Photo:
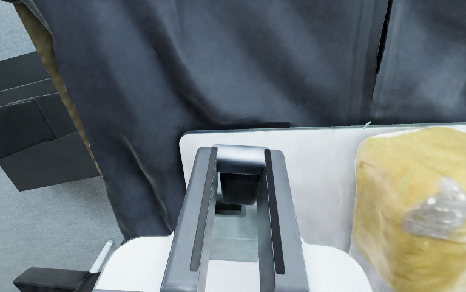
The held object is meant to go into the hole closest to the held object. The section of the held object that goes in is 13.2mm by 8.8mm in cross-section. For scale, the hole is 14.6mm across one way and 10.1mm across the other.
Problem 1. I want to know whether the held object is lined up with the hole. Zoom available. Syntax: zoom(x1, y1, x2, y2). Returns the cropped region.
zoom(170, 140, 300, 270)
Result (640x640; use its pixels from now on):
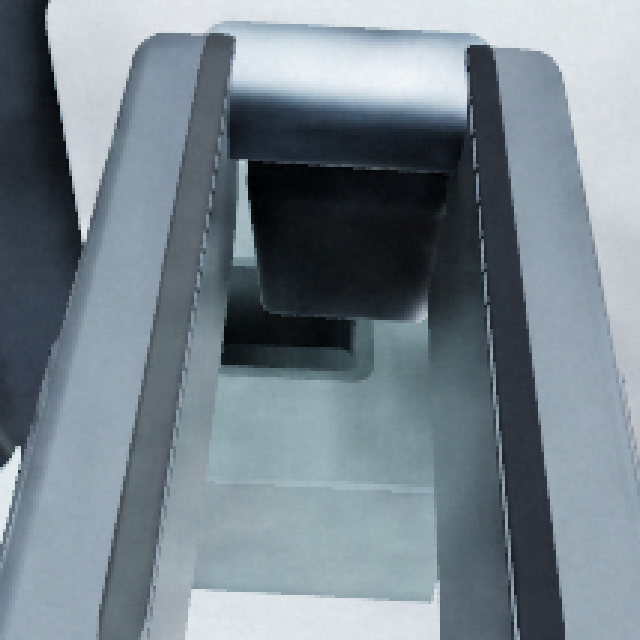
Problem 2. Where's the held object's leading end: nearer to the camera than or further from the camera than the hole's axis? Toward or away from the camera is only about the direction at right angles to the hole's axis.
nearer
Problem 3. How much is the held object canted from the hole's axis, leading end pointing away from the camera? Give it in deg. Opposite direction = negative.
2
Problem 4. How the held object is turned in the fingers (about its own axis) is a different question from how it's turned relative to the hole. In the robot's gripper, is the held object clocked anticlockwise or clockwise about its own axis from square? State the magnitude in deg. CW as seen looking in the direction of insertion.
clockwise, 1°
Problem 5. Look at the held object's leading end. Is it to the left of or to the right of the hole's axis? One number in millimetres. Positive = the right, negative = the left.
5.7
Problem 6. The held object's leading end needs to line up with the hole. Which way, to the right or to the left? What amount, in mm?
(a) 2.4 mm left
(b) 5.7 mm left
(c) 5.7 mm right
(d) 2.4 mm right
b
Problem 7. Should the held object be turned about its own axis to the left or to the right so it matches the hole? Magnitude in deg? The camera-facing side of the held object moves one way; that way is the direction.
right, 1°
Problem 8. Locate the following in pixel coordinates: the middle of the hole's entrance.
(279, 316)
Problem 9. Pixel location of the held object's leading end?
(345, 276)
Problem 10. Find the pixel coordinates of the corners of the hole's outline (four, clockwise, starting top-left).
(206, 264), (360, 271), (358, 371), (191, 364)
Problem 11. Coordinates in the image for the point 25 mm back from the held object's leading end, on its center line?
(352, 62)
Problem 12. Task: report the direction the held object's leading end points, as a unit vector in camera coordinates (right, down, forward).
[0.01, 0.70, 0.71]
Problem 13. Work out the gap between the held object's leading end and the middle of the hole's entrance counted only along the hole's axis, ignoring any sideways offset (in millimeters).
12.6 mm
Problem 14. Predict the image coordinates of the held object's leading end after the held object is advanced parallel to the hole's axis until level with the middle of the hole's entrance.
(343, 355)
